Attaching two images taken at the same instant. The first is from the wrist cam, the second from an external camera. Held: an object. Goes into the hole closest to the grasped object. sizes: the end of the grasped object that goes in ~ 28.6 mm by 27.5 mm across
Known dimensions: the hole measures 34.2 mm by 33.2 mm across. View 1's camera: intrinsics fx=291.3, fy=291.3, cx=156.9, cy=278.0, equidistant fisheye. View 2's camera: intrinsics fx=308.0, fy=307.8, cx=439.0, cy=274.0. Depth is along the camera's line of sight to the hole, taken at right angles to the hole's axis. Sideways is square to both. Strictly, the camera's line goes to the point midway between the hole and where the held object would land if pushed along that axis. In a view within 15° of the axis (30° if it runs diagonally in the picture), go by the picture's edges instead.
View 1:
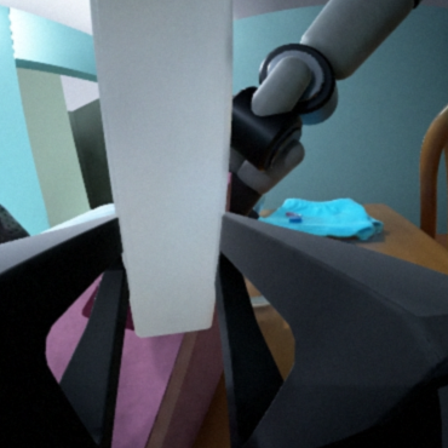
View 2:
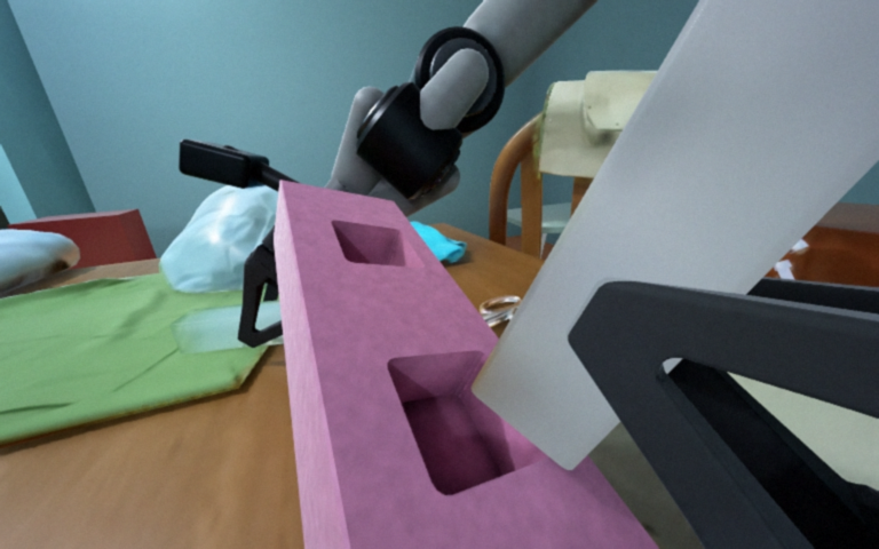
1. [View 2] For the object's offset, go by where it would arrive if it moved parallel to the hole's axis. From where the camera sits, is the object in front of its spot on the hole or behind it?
behind
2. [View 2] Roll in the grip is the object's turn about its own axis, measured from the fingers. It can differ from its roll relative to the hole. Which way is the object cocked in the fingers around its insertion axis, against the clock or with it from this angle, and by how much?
Against the clock, 11°
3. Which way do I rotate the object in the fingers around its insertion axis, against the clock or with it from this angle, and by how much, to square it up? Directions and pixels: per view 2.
With the clock, 11°
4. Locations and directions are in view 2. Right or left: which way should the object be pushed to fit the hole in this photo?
It should be pushed to the left.
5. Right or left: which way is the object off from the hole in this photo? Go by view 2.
It's off to the right.
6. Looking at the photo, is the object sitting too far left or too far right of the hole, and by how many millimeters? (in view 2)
Too far right, 12 mm
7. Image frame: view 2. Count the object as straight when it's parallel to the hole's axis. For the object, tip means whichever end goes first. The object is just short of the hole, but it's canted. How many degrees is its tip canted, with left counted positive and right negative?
-2°
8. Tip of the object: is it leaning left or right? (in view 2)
Right.
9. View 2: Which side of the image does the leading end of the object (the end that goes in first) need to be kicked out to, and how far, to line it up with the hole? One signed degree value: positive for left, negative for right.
2°
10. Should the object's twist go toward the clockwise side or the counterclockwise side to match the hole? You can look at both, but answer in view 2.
clockwise
